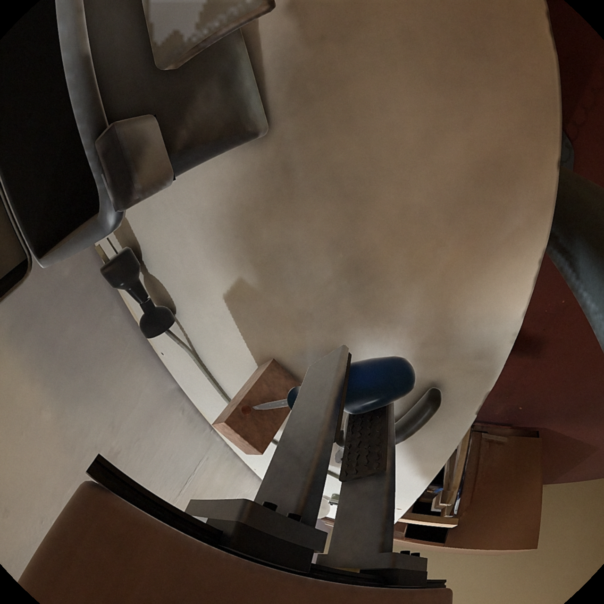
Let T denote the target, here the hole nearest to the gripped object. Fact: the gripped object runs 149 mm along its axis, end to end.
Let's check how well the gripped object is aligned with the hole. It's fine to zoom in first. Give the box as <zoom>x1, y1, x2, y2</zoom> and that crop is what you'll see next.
<zoom>220, 360, 320, 460</zoom>
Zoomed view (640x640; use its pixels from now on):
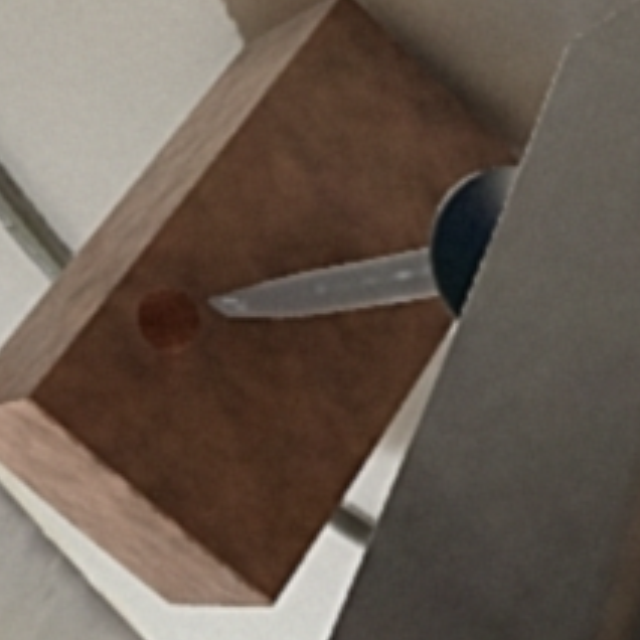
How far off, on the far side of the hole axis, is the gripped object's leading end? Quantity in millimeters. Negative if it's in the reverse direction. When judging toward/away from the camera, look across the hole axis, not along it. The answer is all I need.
7.1
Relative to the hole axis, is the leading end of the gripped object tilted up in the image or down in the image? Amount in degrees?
Up, 3°
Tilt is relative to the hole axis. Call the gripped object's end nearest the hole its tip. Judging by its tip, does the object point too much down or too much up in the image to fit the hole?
up
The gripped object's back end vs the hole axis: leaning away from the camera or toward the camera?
Toward
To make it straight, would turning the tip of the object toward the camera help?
Yes
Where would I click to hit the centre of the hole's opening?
[168, 319]
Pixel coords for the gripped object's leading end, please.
[219, 308]
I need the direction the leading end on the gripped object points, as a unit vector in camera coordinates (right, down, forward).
[-0.57, 0.39, 0.72]
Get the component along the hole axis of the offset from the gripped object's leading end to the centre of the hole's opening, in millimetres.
1.1 mm
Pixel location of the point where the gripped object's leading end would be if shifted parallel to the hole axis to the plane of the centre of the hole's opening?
[216, 309]
